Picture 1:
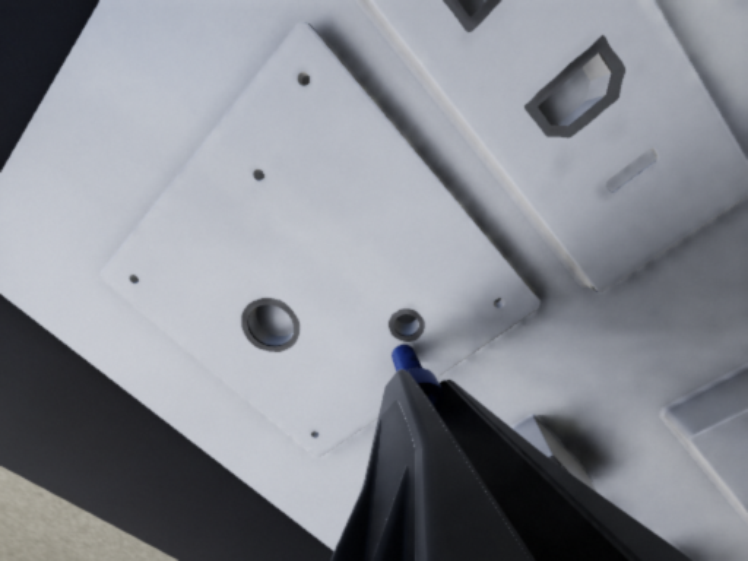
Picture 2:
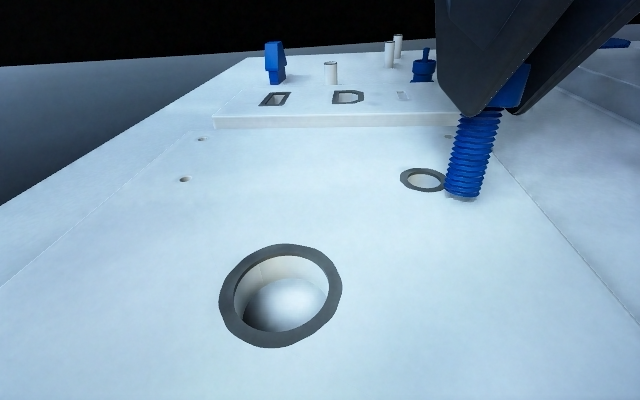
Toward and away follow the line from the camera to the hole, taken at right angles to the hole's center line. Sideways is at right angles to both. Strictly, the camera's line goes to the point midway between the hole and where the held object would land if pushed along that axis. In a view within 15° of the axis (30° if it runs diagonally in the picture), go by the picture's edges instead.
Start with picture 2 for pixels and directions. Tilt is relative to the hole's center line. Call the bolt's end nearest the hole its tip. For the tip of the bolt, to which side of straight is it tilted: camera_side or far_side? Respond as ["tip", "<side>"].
["tip", "camera_side"]
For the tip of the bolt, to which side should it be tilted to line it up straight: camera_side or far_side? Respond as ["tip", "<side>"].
["tip", "far_side"]
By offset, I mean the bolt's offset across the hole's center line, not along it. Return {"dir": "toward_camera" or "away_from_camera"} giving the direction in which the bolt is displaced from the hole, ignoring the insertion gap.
{"dir": "toward_camera"}
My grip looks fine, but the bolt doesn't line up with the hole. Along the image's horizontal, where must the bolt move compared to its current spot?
To the left of it.
